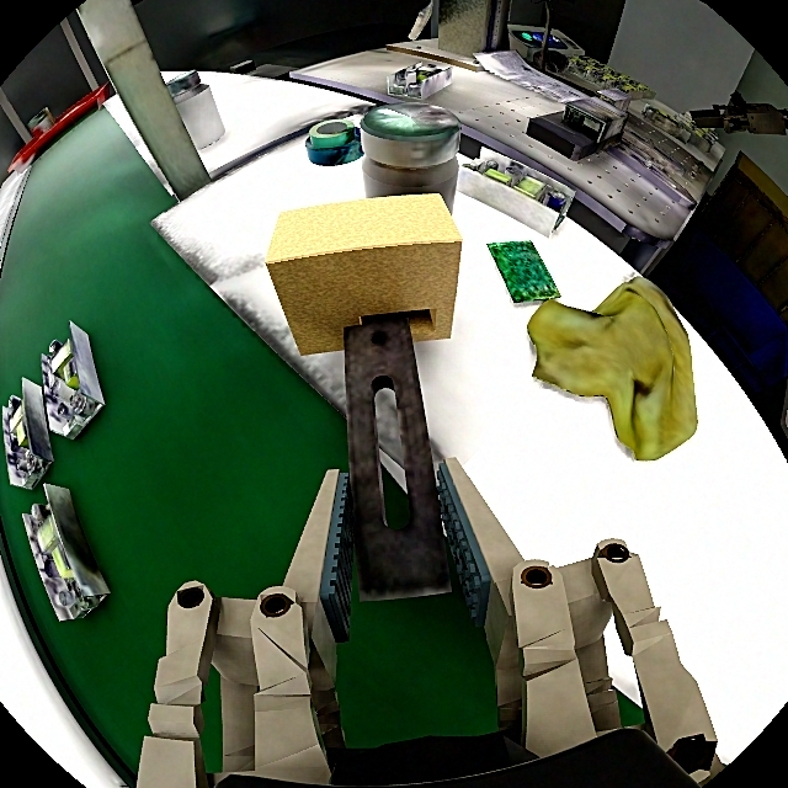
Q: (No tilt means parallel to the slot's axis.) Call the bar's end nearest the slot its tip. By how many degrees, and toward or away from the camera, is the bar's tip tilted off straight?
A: 2 degrees, toward the camera.
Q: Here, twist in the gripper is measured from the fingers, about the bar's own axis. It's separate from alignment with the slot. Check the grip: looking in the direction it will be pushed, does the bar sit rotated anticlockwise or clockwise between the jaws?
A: It sits rotated anticlockwise between the jaws.
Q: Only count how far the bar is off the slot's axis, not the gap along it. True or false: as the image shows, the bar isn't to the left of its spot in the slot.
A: False
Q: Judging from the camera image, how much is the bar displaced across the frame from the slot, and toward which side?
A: 10 mm toward the left
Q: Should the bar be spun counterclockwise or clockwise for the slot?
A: Clockwise
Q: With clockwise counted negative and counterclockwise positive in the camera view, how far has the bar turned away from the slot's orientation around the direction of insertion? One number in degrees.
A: +4°
